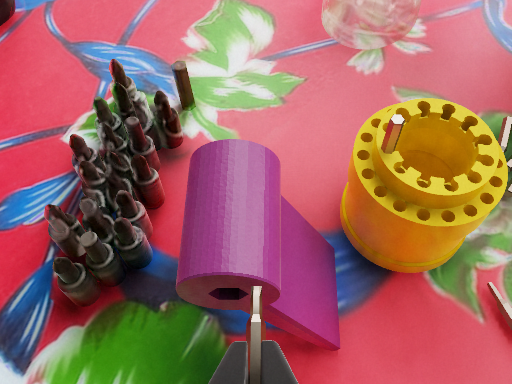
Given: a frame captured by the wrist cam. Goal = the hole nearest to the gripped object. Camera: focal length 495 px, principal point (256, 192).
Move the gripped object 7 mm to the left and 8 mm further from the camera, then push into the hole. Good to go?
Yes. It's already straight, so go ahead.
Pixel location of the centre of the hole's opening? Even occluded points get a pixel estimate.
(228, 294)
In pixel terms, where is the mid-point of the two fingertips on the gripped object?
(254, 362)
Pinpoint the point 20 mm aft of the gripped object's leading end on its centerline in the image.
(255, 374)
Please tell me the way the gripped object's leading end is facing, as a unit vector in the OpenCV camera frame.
[0.01, -0.87, 0.49]
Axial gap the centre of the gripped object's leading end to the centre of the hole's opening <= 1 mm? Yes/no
yes
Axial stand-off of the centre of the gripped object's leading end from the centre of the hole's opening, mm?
1 mm
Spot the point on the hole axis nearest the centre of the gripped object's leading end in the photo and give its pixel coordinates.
(228, 296)
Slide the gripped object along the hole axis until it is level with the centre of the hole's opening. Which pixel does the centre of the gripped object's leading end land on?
(256, 284)
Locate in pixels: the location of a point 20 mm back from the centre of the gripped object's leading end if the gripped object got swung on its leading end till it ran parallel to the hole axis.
(254, 373)
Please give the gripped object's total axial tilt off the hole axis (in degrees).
1°
